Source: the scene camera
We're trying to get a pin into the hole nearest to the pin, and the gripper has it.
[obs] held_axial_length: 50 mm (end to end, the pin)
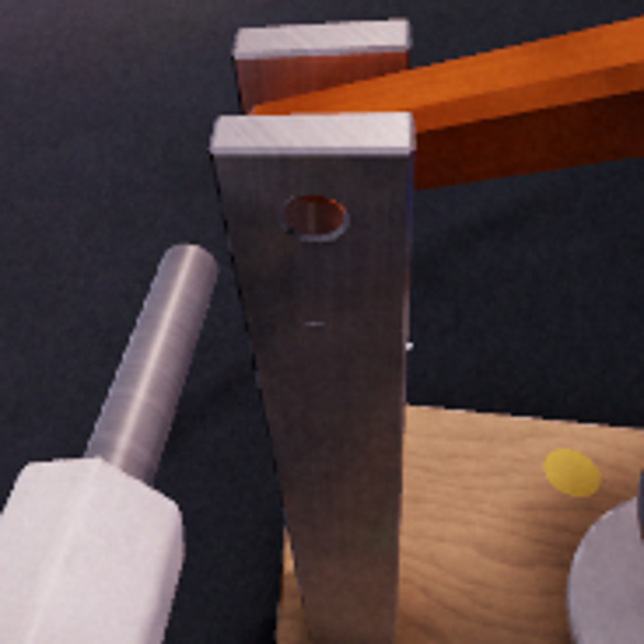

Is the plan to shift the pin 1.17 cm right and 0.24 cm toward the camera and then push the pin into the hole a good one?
No. Swing the pin's tail end 4 deg right and 7 deg away from the camera, pivoting on its leading end. Then make that move, and push it straight in.
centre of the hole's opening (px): (312, 218)
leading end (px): (192, 259)
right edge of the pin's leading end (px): (220, 266)
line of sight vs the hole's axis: 48 deg
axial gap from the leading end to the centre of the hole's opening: 0.67 cm
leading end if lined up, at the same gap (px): (307, 267)
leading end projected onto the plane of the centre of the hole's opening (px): (203, 213)
